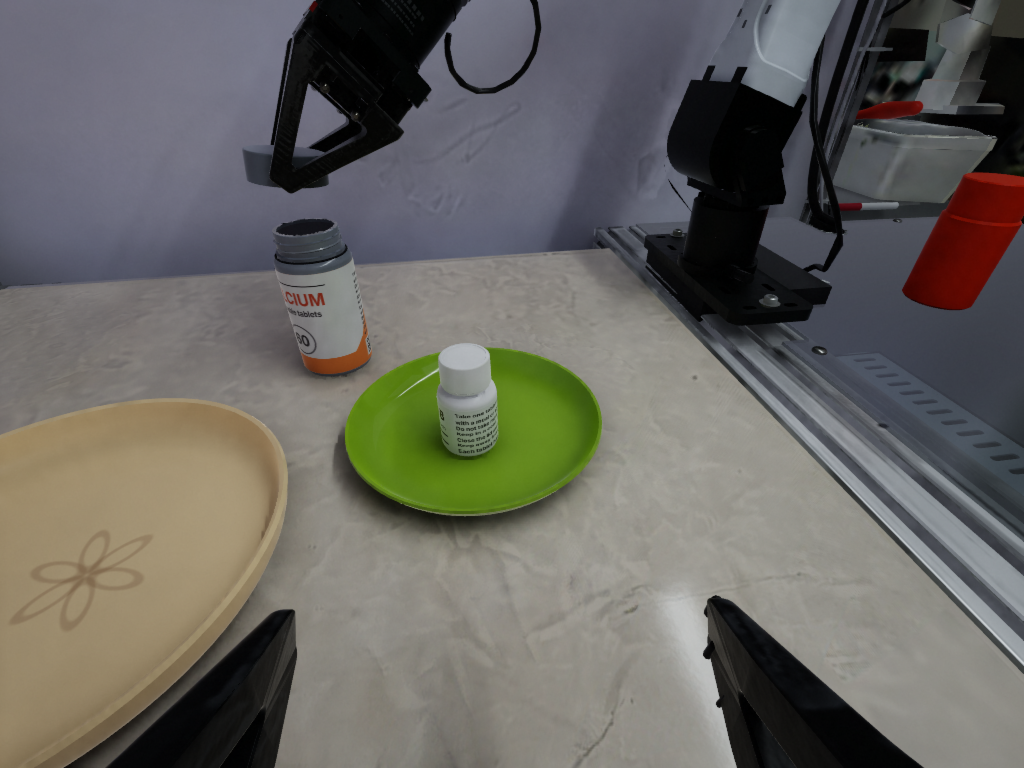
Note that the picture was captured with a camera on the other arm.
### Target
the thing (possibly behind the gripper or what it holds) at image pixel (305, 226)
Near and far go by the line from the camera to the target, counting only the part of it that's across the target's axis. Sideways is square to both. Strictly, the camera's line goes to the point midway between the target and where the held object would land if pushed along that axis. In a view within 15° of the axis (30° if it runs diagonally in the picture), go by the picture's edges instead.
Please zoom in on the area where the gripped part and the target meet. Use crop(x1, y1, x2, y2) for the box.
crop(210, 110, 360, 260)
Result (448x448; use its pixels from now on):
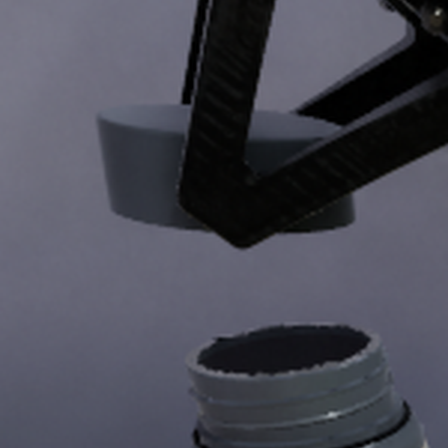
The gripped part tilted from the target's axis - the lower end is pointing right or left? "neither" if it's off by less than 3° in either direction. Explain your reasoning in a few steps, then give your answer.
Lower end at (236, 211)
10 mm back along its center line: (229, 161)
If it were straight, that would be at (223, 162)
The difference has a component of 6.8 px right
At about 5.0 px/mm, that's 6.8 / 5.0 = 1.4 mm
Its upper end leans asin(1.4 / 10) = 8° that way, so its lower end points left
Answer: Left
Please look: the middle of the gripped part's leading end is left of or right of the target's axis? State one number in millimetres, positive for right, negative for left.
-2.6
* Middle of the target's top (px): (284, 347)
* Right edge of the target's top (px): (381, 335)
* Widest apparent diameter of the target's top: 197 px
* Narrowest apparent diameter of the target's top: 52 px
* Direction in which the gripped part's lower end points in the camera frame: [-0.11, 0.85, 0.52]
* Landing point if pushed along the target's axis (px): (266, 326)
